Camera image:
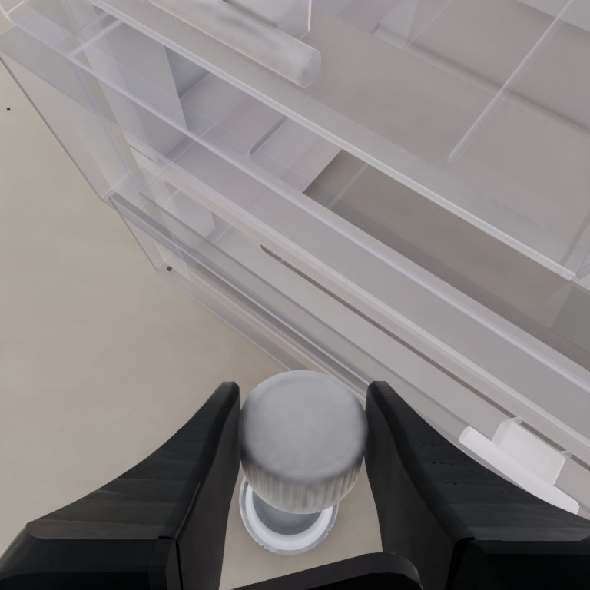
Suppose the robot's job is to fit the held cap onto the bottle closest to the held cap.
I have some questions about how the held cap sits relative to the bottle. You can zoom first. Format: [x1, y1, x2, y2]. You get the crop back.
[80, 230, 440, 590]
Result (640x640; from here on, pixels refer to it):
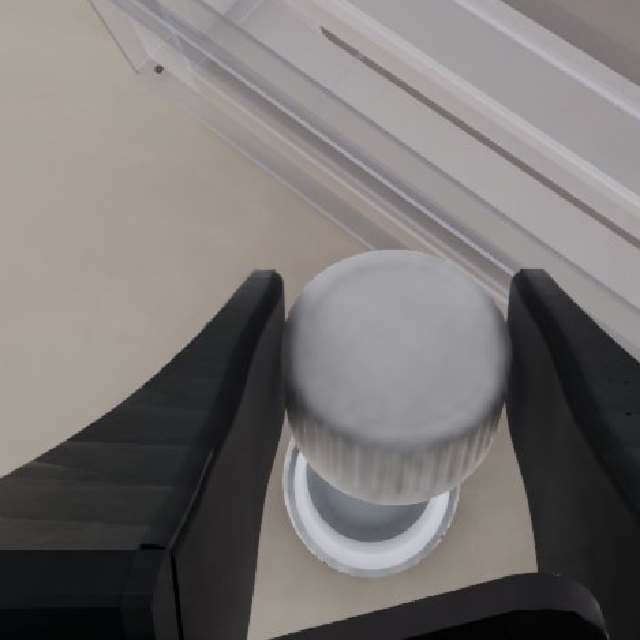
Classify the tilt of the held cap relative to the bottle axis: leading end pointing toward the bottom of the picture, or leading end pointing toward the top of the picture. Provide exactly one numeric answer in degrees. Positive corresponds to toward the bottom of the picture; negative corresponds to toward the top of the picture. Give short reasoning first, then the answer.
Leading end at (392, 397)
10 mm back along its center line: (395, 364)
If it were straight, that would be at (394, 393)
The difference has a component of 29.6 px toward the top of the picture
At about 6.66 px/mm, that's 29.6 / 6.66 = 4.4 mm
Its back end leans asin(4.4 / 10) = 26° that way, so its leading end points toward the bottom of the picture
=> +26
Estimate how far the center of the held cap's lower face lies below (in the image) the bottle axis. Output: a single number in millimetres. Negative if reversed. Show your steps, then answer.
Leading end at (392, 397), bottle at (372, 479)
Gap along the axis ≈ 15.9 mm
Pushed straight on, it lands at (390, 402)
Its miss has a component of 77.2 px toward the top of the picture
Scale that way ≈ 5.89 px/mm
Offset = 77.2 / 5.89 = 13.1 mm
=> -13.1
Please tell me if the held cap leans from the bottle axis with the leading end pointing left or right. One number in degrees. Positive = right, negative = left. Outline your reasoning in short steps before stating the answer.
Leading end at (392, 397)
10 mm back along its center line: (395, 364)
If it were straight, that would be at (394, 393)
The difference has a component of 0.9 px right
At about 6.31 px/mm, that's 0.9 / 6.31 = 0.1 mm
Its back end leans asin(0.1 / 10) = 1° that way, so its leading end points left
=> -1
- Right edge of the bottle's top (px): (457, 479)
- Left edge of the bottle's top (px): (286, 479)
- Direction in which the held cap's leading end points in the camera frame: [-0.03, 0.76, 0.65]
